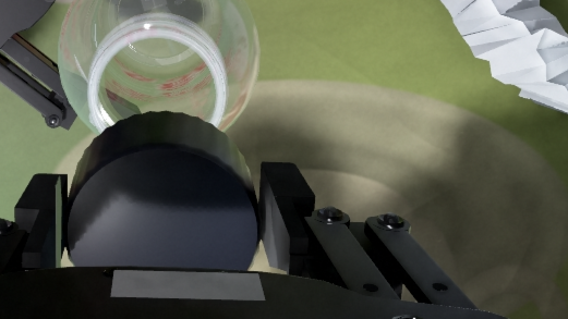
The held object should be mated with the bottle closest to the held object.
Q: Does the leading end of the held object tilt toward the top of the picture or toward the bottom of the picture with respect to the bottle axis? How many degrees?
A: 8° up

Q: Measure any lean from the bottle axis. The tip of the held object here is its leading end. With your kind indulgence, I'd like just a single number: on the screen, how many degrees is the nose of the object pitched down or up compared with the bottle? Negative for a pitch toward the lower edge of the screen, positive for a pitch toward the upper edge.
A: +8°

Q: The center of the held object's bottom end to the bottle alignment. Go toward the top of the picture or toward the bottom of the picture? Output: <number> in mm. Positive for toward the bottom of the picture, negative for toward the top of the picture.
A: -18.9

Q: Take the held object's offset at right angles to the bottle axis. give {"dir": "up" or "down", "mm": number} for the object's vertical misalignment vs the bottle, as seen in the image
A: {"dir": "down", "mm": 18.9}

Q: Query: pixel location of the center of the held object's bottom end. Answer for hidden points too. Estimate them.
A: (162, 194)

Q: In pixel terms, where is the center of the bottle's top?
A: (157, 97)

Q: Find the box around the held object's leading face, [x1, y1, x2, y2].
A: [72, 111, 252, 271]

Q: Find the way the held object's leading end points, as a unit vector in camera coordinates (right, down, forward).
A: [0.01, -0.32, 0.95]

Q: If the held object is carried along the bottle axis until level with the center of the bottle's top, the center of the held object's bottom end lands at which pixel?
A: (161, 172)

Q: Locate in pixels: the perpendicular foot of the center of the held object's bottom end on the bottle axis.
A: (157, 111)
